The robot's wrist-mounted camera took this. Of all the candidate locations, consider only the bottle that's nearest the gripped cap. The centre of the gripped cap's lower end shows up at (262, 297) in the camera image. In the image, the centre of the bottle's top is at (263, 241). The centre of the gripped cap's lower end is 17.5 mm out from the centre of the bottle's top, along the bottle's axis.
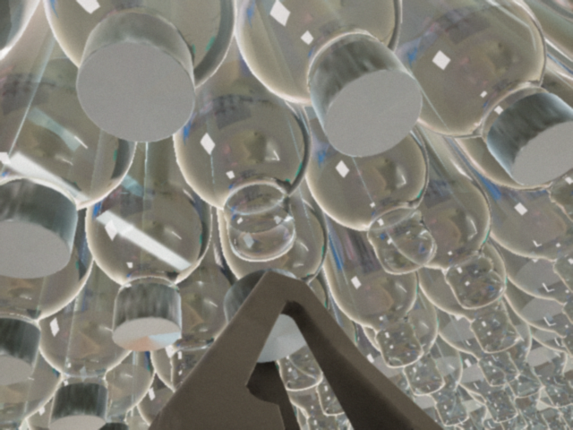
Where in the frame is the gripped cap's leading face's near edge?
(256, 270)
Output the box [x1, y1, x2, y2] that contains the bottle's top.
[230, 217, 297, 262]
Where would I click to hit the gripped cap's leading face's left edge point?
(223, 309)
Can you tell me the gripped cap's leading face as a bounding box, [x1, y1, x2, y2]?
[223, 268, 299, 323]
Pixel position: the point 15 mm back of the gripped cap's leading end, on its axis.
(274, 331)
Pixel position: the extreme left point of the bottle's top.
(230, 247)
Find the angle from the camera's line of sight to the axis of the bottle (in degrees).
50°
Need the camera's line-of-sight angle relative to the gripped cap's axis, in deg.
51°
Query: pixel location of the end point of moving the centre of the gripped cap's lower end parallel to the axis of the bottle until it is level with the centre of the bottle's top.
(255, 258)
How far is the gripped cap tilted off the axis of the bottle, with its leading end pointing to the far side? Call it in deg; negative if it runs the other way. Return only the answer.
7
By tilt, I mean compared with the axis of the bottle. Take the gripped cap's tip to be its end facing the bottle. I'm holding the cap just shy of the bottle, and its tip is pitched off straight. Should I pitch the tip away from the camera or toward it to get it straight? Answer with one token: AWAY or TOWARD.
TOWARD
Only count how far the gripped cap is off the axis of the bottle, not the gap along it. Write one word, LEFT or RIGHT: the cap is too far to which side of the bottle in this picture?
LEFT
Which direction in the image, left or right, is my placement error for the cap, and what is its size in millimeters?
Left, 4.3 mm
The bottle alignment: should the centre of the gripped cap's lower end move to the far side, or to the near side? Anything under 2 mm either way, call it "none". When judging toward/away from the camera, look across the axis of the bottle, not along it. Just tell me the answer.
near side
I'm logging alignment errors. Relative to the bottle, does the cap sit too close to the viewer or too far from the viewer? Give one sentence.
It sits too far from the viewer.
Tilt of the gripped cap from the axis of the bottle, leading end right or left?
left
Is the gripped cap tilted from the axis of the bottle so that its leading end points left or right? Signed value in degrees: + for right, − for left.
-7
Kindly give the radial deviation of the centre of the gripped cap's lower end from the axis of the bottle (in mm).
10.2 mm
